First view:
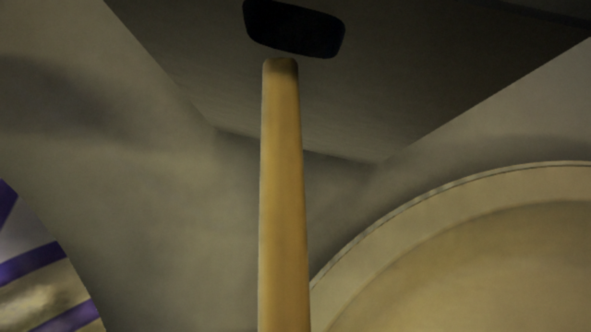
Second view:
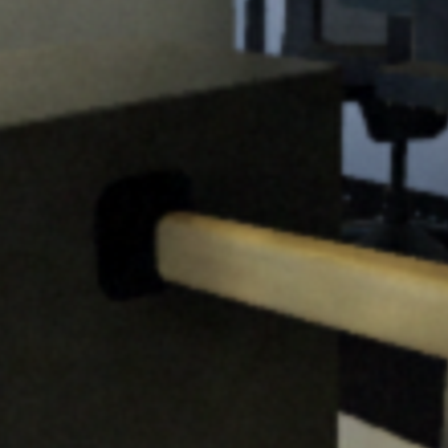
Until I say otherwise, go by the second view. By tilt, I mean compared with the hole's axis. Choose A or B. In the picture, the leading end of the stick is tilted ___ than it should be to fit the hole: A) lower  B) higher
A

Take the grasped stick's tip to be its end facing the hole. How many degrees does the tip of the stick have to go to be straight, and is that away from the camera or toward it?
12°, away from the camera
